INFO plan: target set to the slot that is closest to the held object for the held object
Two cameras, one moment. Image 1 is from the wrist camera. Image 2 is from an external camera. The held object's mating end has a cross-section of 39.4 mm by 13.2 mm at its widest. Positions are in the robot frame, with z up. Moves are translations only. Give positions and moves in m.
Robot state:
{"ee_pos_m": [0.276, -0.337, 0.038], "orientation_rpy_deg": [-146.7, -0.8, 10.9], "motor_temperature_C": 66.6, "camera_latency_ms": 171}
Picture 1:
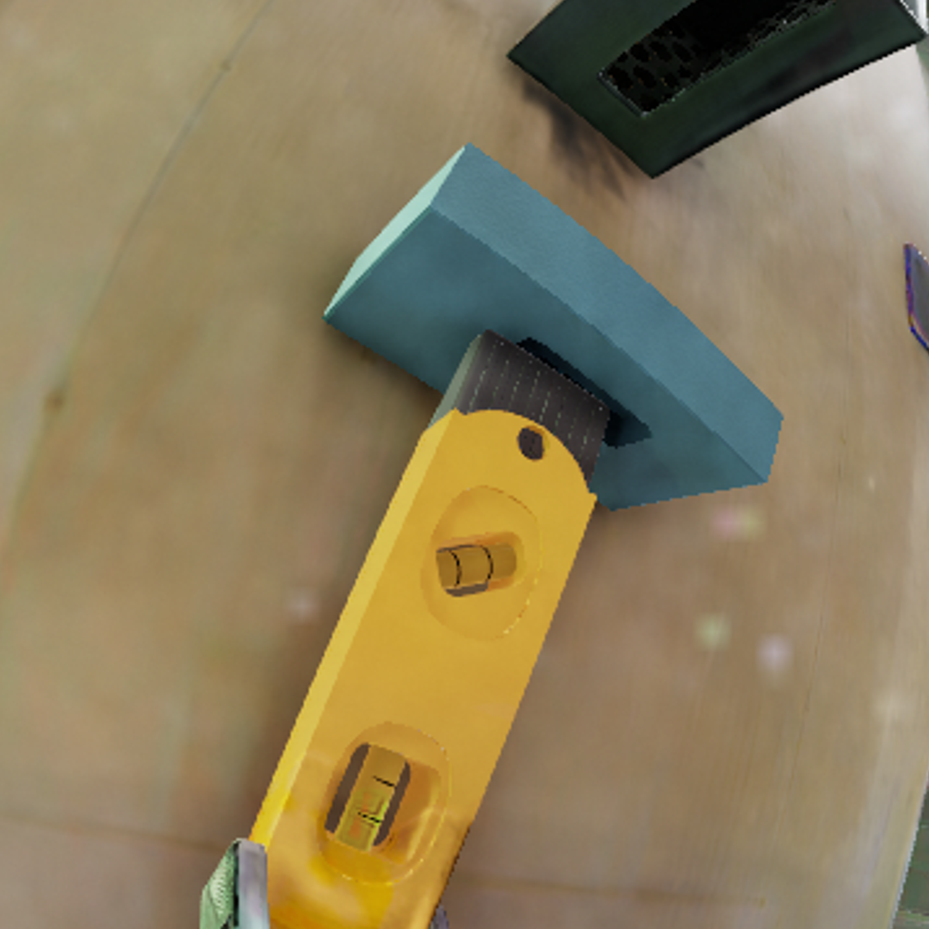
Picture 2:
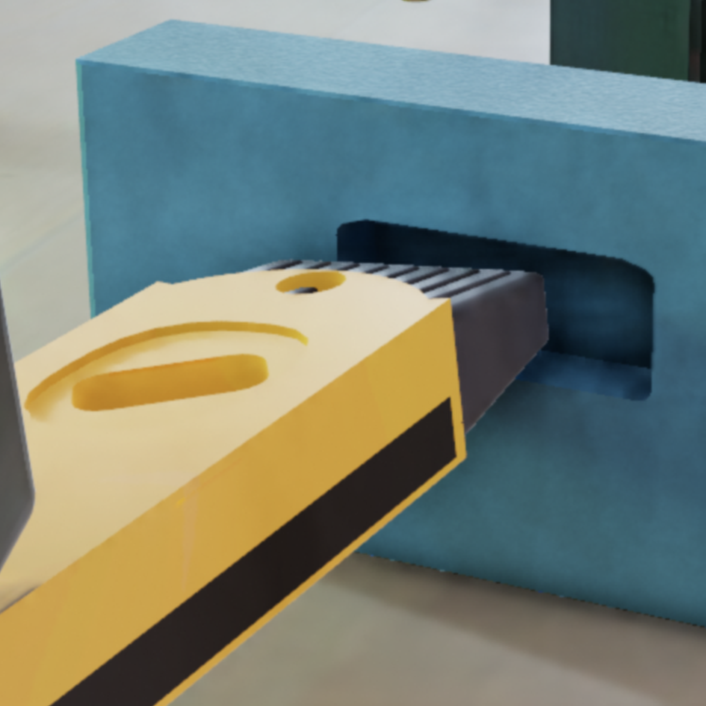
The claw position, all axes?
[0.276, -0.337, 0.038]
